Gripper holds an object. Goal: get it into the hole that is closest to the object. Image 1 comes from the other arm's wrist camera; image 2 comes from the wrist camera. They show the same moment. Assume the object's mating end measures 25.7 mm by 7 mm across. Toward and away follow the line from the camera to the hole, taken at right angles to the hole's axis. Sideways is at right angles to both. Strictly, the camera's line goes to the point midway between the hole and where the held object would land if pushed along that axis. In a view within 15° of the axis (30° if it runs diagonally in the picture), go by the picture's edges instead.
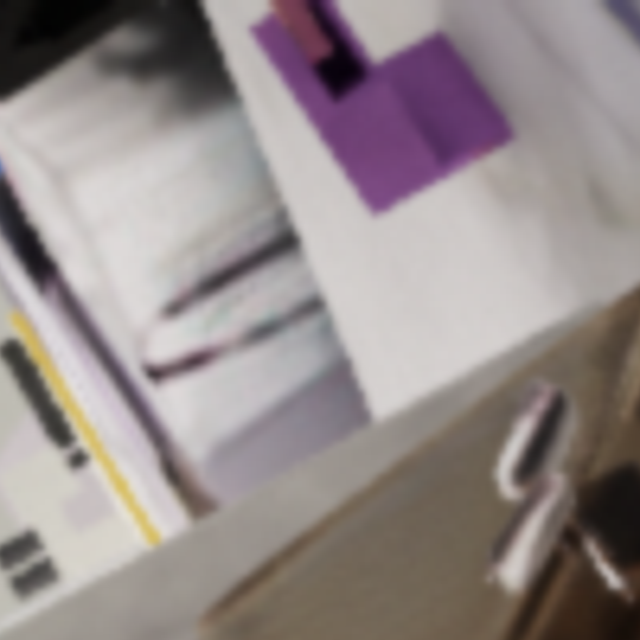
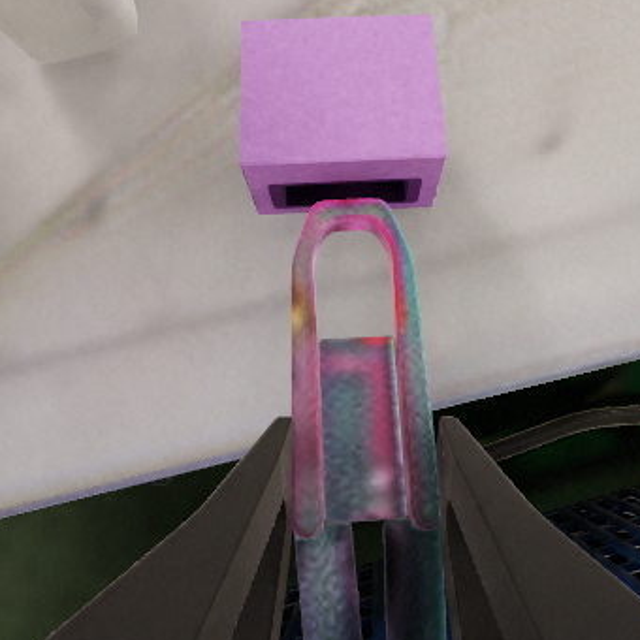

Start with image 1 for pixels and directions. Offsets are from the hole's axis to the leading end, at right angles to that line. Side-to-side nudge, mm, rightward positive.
2 mm
